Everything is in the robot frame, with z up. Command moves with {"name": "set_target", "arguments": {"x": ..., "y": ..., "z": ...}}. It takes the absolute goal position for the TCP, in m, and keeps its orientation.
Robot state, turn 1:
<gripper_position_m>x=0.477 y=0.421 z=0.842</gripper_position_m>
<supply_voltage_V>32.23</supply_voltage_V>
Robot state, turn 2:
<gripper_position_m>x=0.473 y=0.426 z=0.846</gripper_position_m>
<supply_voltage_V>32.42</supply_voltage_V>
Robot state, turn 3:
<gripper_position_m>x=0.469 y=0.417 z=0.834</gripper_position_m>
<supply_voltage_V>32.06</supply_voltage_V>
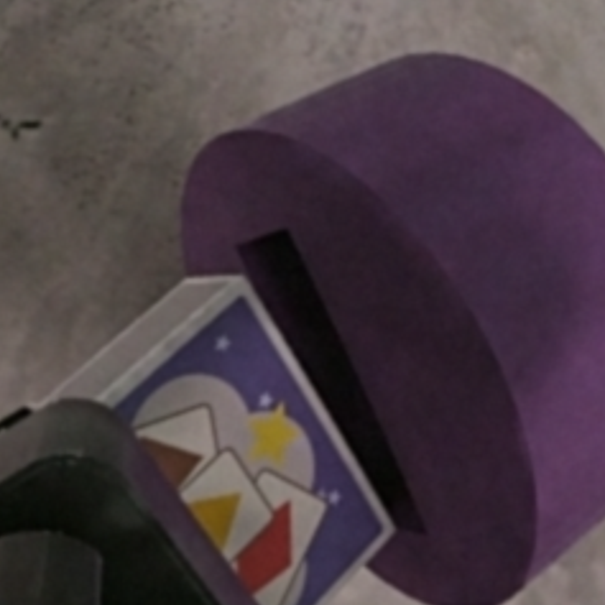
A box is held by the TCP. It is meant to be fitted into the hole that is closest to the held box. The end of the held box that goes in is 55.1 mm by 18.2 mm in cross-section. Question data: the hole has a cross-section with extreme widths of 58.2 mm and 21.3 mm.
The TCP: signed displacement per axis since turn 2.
x=-0.004 y=-0.009 z=-0.012
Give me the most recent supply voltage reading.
32.06 V
